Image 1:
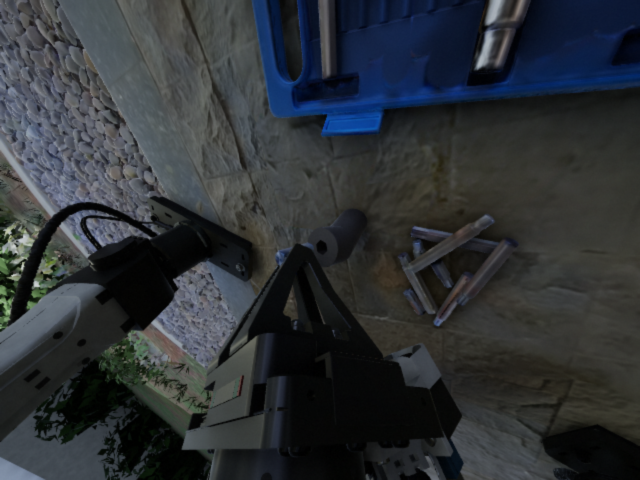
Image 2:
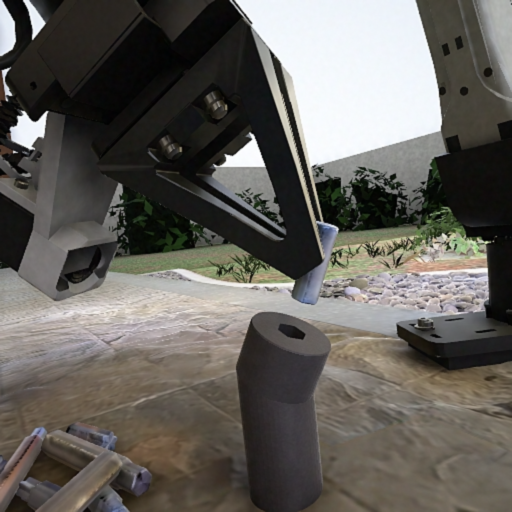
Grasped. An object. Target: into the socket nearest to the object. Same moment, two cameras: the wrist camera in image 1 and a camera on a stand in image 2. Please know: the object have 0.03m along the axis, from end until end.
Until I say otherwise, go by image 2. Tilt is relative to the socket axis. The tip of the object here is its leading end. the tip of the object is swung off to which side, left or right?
right

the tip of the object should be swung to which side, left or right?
left
